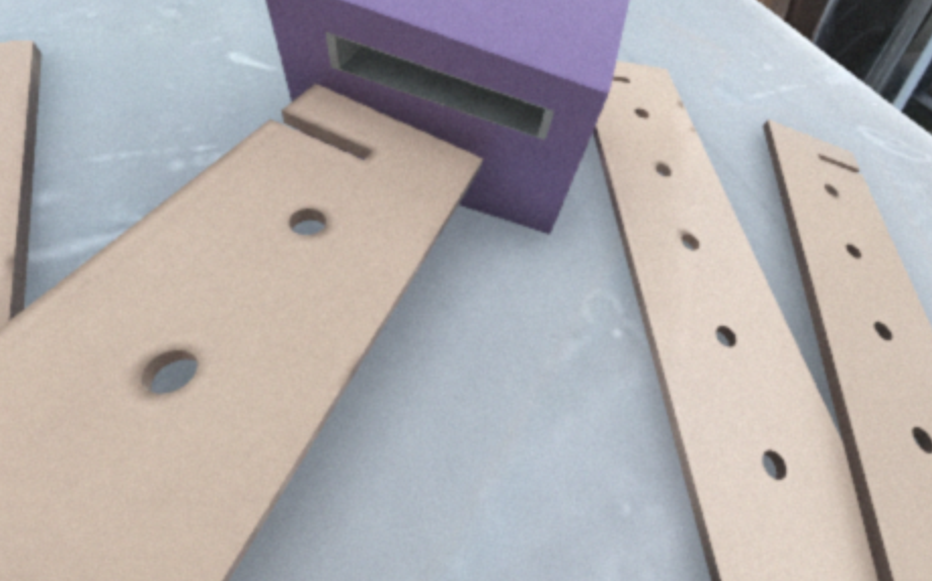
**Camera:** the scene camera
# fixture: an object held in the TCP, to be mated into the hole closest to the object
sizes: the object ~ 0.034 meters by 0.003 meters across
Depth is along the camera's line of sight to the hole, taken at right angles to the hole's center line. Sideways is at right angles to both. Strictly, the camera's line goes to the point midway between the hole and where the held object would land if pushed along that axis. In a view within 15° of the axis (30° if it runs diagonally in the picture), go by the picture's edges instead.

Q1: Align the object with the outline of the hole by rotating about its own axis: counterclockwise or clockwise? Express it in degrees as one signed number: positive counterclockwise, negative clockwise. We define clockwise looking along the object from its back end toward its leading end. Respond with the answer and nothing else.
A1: +4
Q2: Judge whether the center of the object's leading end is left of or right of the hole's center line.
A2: left
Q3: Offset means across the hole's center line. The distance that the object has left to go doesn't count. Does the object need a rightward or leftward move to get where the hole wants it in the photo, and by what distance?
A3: Rightward, 1.9 mm
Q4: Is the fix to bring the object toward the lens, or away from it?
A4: Toward the lens, 12.9 mm.
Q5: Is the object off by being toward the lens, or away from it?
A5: Away from the lens, 12.9 mm.
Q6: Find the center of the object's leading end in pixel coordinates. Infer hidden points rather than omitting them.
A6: [400, 127]
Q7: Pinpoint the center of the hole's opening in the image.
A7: [441, 88]
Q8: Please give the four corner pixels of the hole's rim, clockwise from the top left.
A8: [334, 36], [545, 109], [537, 136], [339, 68]
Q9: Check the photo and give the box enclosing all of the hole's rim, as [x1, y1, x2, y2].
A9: [334, 36, 545, 136]
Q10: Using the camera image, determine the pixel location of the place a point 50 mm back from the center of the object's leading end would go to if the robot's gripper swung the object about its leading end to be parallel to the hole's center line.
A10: [218, 379]
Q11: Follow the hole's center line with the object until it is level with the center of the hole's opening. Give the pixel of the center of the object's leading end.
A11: [403, 123]
